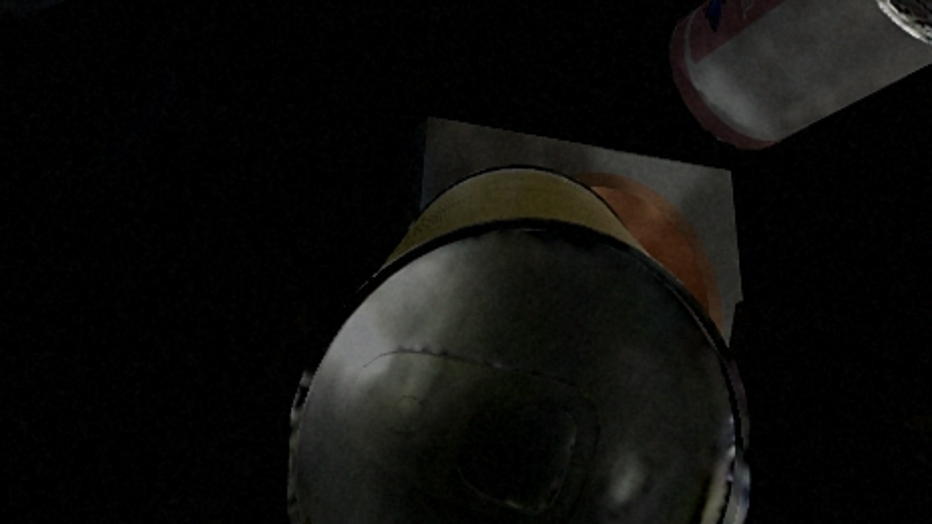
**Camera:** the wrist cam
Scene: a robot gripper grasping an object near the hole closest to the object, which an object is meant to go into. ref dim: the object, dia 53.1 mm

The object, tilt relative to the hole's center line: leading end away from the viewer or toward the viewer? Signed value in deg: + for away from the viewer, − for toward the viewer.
29.6

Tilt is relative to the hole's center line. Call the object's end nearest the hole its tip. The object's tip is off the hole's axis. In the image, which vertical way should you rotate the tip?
Down

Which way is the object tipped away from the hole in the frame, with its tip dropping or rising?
rising

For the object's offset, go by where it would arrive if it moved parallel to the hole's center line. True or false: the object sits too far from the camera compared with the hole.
False

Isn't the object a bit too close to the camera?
Yes

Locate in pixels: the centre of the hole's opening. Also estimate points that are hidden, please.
(613, 299)

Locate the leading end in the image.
(517, 290)

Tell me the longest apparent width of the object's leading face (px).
258 px

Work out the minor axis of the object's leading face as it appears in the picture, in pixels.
249 px

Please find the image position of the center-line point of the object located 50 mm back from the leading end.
(519, 360)

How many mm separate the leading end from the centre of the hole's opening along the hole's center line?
19.9 mm

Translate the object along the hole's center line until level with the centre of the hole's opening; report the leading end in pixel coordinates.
(482, 307)

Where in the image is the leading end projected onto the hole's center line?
(655, 283)
